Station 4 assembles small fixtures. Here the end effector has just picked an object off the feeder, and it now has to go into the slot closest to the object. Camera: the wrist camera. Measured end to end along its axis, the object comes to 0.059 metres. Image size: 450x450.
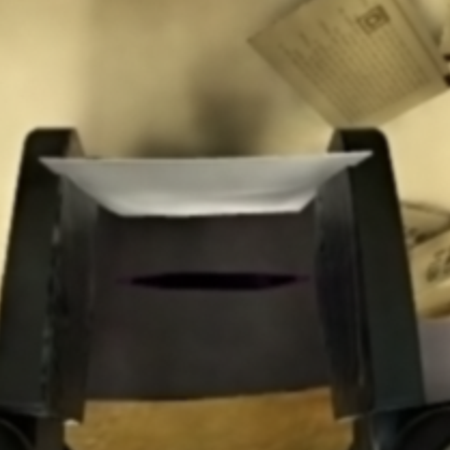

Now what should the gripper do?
Swing the object's back end 15.3° to the right and 9.2° toward the top of the picture, pivoting on its leading end. Shift the object 4 mm to the right and 13 mm toward the bottom of the picture. Then push it straight in.

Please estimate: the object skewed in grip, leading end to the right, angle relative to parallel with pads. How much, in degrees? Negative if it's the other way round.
+2.7

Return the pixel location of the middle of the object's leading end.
[211, 213]

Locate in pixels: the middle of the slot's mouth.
[217, 281]

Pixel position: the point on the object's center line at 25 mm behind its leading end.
[208, 198]

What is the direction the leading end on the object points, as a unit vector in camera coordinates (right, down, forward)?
[0.05, 0.31, 0.95]

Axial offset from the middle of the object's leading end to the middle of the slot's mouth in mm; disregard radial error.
10 mm

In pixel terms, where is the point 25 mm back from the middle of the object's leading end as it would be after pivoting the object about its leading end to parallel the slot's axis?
[246, 176]

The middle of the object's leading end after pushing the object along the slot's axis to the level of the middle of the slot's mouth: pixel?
[201, 224]

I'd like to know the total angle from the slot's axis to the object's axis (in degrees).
18.0
